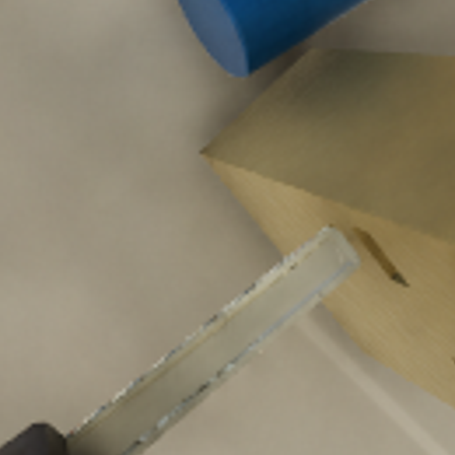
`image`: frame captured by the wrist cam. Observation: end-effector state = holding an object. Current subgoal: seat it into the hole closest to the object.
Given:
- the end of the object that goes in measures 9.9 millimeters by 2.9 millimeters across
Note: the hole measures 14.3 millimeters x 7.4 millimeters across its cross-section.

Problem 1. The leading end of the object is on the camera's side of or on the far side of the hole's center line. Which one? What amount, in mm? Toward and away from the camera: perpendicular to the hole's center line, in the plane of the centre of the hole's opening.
Unclear from this view: somewhere between 4.0 mm to the camera's side and 8.0 mm to the far side. I'd look again from closer, or from another side.
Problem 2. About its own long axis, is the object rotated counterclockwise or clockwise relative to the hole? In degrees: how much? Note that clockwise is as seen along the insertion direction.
Can't tell exactly from this view: somewhere between 12° counterclockwise and 43° counterclockwise. I'd look again from closer, or from another side.
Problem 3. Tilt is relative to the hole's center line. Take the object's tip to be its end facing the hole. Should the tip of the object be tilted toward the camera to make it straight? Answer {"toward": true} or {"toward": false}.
{"toward": false}
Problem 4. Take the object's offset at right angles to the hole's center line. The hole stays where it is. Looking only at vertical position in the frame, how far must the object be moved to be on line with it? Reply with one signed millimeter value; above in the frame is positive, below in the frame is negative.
-5.8 mm
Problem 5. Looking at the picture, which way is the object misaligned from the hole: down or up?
Up
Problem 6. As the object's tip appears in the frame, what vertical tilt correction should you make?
Tip tilted up
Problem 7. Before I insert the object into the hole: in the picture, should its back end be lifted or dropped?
Dropped
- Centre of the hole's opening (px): [379, 256]
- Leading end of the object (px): [347, 242]
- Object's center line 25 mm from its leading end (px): [241, 330]
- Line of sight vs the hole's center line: 77°
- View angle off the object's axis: 87°
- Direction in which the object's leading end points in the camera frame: [0.77, -0.64, -0.02]
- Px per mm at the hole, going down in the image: 5.6
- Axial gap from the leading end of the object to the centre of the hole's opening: 2.0 mm
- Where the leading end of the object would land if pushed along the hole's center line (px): [355, 234]
